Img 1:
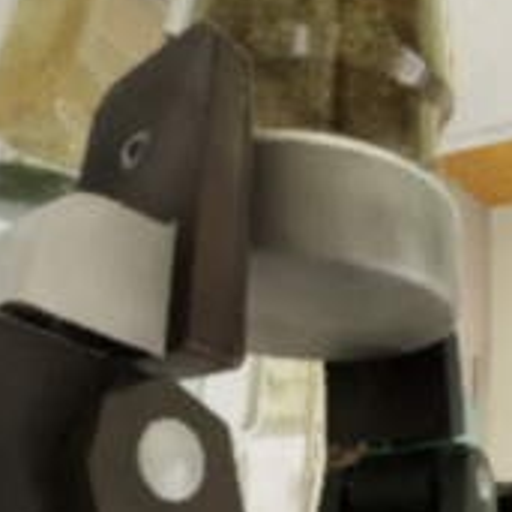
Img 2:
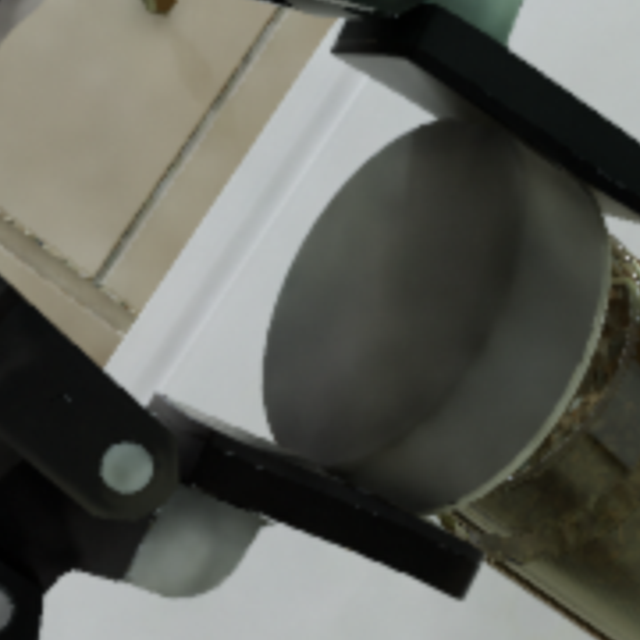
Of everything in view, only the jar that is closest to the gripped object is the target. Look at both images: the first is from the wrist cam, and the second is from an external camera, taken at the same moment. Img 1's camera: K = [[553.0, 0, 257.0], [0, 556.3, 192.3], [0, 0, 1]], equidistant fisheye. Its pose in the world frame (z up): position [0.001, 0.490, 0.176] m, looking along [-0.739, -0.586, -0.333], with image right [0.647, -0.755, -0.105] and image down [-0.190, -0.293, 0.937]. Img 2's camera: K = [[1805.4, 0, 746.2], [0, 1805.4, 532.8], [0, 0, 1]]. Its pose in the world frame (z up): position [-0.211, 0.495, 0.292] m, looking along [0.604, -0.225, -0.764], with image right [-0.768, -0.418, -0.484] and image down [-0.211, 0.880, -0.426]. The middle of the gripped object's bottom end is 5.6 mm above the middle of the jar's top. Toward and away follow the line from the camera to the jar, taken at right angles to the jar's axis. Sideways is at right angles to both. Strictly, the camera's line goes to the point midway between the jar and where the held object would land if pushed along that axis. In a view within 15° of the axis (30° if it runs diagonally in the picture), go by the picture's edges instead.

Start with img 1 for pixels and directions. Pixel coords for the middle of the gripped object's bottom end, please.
[293, 227]
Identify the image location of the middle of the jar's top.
[302, 190]
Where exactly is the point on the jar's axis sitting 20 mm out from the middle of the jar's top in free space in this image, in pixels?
[289, 333]
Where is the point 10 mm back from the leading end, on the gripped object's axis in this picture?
[286, 296]
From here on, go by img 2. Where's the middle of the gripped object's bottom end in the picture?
[471, 338]
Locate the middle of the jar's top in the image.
[503, 355]
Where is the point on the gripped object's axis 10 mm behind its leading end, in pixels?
[407, 302]
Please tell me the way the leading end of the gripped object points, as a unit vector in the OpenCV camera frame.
[0.62, 0.34, 0.70]
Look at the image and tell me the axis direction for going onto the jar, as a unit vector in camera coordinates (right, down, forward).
[0.48, 0.43, 0.76]
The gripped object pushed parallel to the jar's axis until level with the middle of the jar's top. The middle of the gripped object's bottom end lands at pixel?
[500, 362]
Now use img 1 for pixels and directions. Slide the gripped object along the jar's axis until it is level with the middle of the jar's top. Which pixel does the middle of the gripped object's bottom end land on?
[296, 188]
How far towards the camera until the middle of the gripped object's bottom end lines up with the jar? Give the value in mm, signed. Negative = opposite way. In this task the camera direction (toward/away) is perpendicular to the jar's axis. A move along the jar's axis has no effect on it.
-0.6
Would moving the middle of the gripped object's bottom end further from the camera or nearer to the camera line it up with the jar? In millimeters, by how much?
Further, 0.6 mm
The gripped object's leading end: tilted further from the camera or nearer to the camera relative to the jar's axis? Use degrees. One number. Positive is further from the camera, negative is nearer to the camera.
10
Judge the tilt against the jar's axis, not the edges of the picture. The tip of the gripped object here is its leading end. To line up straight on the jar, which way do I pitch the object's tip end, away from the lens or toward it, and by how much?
Toward the lens, 10°
